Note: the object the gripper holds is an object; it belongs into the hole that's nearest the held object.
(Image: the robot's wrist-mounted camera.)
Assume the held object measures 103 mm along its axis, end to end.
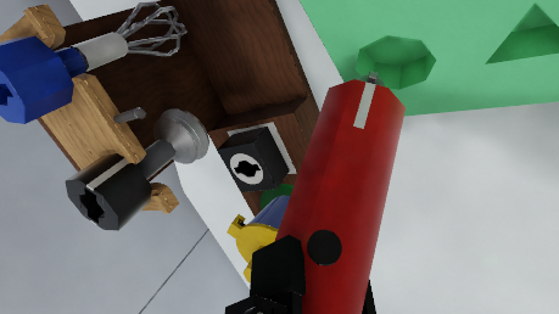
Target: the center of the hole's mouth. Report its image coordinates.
[393, 65]

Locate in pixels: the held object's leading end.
[371, 80]

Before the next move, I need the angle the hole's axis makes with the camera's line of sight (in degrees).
47

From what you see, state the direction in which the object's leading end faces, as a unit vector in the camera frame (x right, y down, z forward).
[0.32, -0.84, 0.43]

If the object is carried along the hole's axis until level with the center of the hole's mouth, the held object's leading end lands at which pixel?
[373, 59]

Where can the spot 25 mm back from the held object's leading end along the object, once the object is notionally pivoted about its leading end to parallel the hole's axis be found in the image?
[365, 124]

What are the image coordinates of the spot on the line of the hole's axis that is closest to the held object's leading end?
[391, 86]

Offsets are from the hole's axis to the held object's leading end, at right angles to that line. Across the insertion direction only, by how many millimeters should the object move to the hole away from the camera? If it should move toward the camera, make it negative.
+3 mm

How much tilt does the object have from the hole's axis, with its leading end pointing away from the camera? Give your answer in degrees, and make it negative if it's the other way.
0

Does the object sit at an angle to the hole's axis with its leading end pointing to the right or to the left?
right

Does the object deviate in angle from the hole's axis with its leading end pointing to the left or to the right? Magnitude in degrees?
7 deg right
